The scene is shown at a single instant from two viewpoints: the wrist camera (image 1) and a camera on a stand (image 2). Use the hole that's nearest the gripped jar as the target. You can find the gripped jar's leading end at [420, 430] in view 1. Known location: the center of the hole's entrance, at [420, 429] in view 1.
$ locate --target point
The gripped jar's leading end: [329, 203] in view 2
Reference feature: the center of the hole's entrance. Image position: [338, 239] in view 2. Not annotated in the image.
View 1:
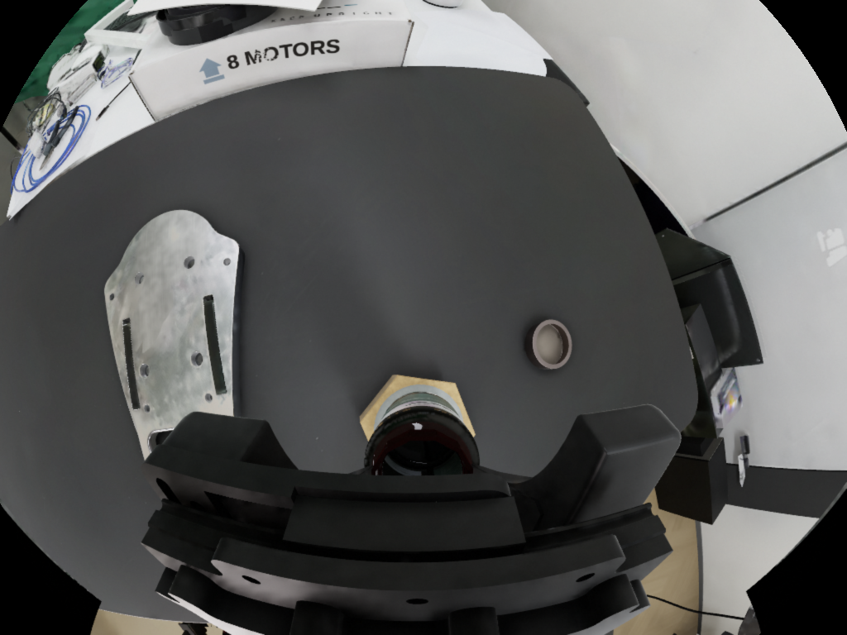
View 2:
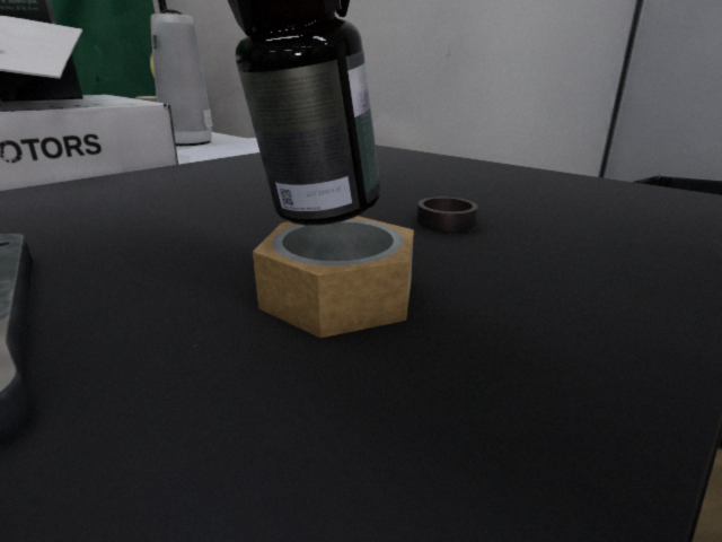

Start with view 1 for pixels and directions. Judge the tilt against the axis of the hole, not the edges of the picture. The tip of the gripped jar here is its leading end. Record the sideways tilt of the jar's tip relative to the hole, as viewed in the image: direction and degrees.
Right, 11°

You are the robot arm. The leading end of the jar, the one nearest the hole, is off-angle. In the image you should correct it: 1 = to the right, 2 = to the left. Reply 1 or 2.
2

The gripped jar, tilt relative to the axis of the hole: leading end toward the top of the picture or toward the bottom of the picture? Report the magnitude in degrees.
Up, 4°

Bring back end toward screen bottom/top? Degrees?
Toward screen top, 4°

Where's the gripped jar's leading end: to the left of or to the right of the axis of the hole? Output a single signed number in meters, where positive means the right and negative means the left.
-0.0037

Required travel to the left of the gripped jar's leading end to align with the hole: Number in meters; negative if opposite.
-0.0037

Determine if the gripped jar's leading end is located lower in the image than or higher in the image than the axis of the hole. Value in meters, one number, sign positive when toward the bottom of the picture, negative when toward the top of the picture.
-0.0036
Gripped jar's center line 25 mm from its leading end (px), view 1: [421, 437]
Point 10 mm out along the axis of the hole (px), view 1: [422, 431]
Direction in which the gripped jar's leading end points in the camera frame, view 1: [-0.01, 0.12, 0.99]
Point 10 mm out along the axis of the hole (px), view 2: [337, 223]
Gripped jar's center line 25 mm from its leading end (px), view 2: [321, 163]
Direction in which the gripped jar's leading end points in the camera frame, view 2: [0.14, 0.83, 0.54]
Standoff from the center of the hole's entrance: 0.0222 m
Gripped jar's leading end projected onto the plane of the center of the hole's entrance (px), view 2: [330, 238]
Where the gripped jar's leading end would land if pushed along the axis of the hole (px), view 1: [415, 426]
